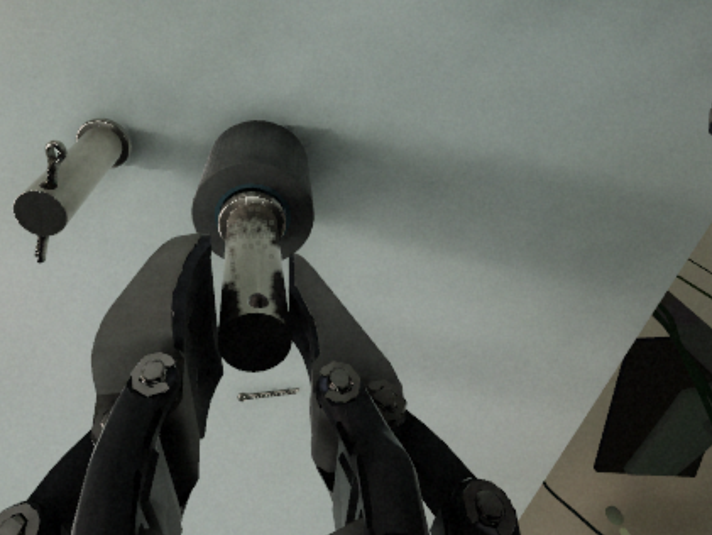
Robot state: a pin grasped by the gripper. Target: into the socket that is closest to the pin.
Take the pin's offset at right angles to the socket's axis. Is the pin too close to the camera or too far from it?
Too close

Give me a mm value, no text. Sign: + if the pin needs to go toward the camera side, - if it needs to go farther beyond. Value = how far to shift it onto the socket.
-1.8

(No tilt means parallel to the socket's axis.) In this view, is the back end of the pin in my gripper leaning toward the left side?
No

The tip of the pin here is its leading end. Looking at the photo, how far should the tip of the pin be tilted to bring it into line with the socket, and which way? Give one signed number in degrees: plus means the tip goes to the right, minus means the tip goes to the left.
3.8°

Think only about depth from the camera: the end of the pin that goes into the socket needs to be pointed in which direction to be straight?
Toward the camera

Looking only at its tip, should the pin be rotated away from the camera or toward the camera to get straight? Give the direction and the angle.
Toward the camera, 4.8°

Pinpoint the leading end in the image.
(251, 221)

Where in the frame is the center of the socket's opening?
(252, 217)

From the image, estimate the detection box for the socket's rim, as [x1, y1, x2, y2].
[219, 187, 286, 245]

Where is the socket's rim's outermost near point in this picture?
(255, 187)

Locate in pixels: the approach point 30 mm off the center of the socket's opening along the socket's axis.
(247, 264)

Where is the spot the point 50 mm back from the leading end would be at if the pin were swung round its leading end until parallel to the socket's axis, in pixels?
(241, 316)
